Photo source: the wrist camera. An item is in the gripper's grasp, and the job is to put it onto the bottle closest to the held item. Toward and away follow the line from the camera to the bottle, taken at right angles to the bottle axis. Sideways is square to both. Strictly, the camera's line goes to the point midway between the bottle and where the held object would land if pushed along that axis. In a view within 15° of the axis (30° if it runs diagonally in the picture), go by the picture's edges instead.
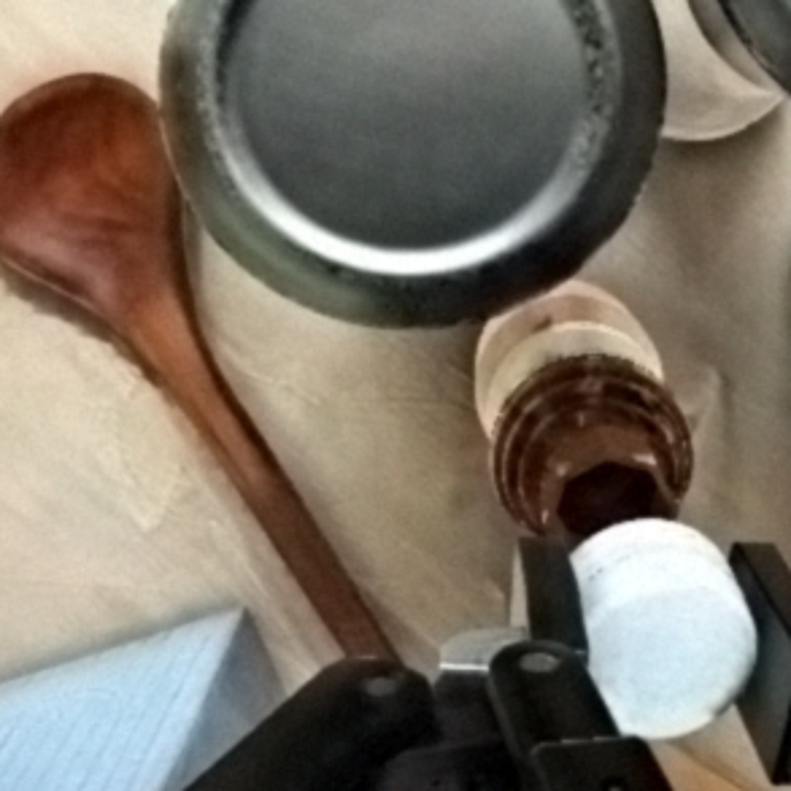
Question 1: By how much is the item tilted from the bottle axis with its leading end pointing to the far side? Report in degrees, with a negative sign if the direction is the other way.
-4.7
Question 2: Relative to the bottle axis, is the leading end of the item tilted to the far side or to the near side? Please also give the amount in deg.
near side, 4.7 deg
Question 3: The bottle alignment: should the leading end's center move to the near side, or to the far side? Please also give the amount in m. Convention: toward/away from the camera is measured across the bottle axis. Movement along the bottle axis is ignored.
near side, 0.0052 m
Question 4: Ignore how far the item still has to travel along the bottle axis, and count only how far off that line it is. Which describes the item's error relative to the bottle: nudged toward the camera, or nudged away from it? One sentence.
It's nudged away from the camera.
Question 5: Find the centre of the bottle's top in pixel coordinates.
(611, 517)
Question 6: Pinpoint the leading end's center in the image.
(642, 602)
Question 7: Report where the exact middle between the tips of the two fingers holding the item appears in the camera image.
(640, 594)
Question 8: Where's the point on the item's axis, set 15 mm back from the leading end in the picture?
(659, 650)
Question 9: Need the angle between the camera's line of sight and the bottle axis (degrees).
20.6 deg
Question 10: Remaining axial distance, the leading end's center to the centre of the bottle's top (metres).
0.0268 m
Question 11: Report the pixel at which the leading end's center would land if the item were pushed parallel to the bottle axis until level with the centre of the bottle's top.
(622, 542)
